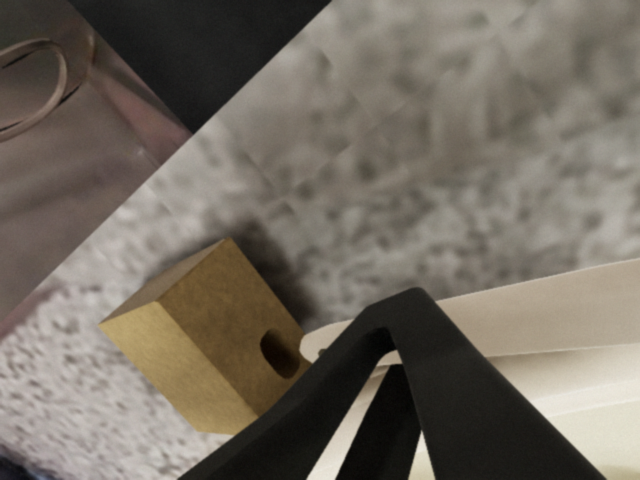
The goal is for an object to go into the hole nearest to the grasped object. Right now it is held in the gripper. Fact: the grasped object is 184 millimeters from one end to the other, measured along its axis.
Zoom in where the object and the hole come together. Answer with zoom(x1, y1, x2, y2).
zoom(240, 300, 340, 400)
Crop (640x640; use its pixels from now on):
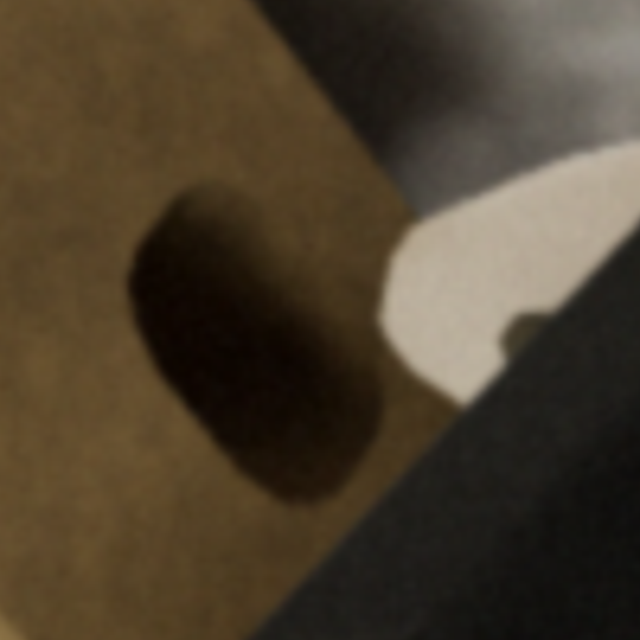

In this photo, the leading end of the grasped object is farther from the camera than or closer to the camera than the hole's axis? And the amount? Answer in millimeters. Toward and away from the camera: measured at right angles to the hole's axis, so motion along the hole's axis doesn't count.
5 mm farther

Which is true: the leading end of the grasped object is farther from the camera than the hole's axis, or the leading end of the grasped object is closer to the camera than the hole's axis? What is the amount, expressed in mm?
5 mm farther

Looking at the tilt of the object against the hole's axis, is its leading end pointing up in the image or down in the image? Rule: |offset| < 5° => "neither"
neither
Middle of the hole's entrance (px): [261, 342]
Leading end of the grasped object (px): [416, 327]
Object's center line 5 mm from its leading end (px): [497, 315]
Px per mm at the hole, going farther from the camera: 18.6
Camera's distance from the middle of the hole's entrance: 11.6 cm
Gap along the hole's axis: 4 mm
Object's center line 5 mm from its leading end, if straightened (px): [495, 317]
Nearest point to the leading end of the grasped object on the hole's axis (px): [327, 333]
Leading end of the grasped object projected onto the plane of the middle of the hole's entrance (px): [348, 336]
